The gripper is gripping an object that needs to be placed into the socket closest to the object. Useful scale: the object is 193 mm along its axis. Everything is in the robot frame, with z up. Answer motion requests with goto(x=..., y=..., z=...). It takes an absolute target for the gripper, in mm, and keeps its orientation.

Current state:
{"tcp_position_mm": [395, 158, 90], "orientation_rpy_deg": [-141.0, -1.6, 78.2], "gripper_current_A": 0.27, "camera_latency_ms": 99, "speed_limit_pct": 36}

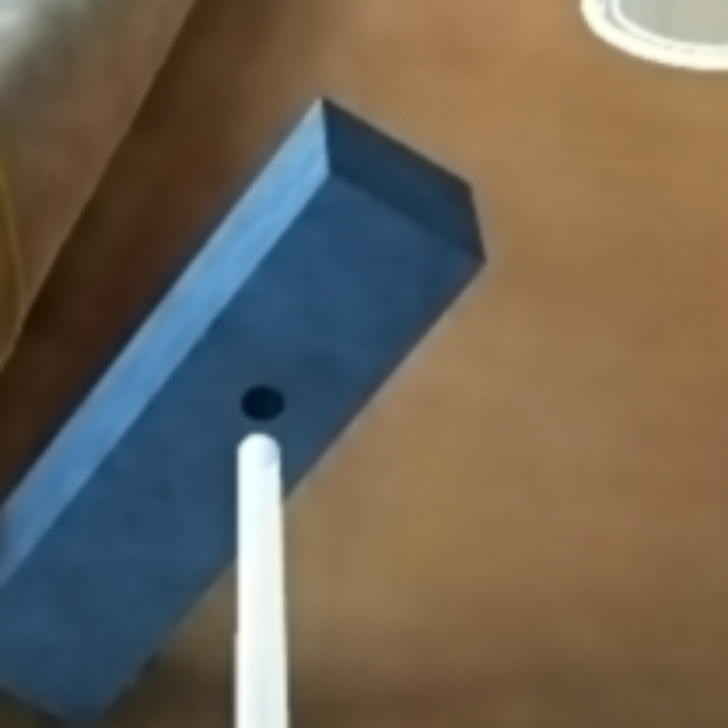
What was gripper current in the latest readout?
0.27 A
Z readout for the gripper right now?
90
